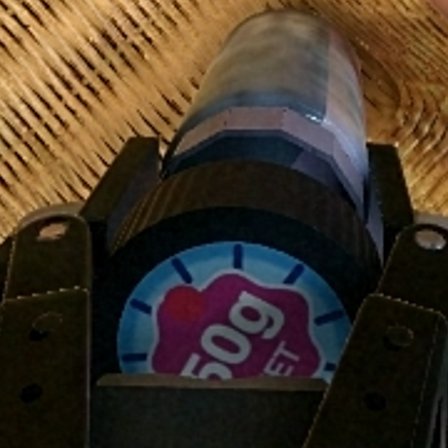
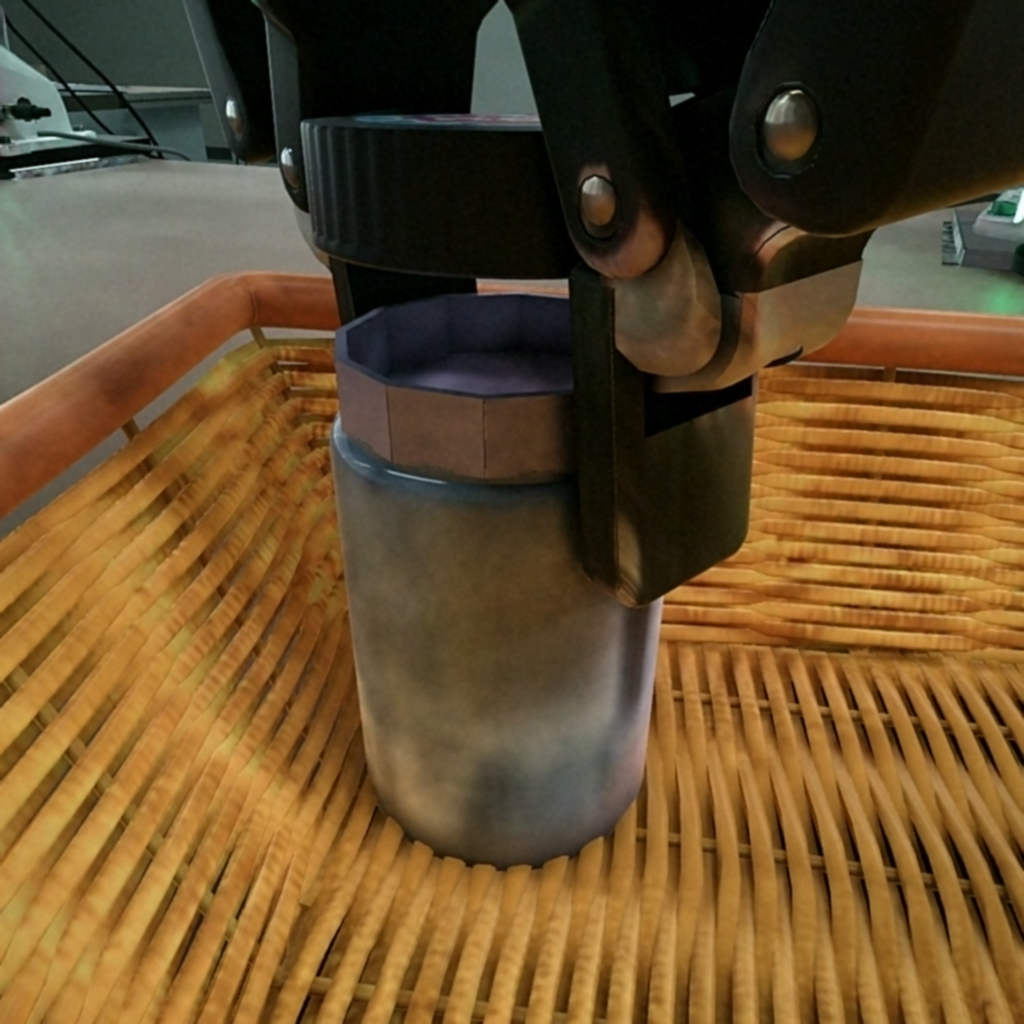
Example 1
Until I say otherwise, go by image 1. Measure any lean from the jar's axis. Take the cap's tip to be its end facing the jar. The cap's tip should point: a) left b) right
b
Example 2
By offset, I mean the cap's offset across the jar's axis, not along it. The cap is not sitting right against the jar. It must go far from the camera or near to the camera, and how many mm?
Near to the camera, by 2.5 mm.
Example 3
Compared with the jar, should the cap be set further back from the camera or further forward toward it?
Further forward
